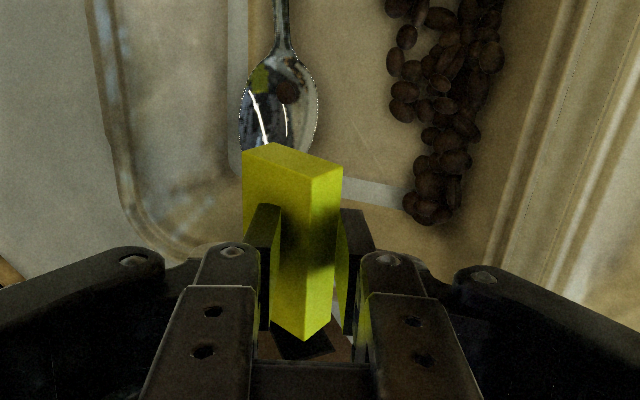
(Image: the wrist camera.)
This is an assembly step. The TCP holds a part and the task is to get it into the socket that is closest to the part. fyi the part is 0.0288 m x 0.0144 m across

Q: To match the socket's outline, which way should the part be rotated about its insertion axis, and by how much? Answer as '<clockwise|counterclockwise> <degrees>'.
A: clockwise 28
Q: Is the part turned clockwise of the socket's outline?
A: No.
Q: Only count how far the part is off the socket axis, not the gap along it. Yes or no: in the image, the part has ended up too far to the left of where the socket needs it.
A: Yes
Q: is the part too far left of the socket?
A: yes
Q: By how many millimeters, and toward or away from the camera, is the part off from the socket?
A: 14 mm toward the camera.
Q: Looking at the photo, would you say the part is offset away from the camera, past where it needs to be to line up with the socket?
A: No
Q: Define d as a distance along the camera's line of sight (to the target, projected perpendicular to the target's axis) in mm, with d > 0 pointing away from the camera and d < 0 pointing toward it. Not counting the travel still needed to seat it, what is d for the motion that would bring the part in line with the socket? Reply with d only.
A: 14
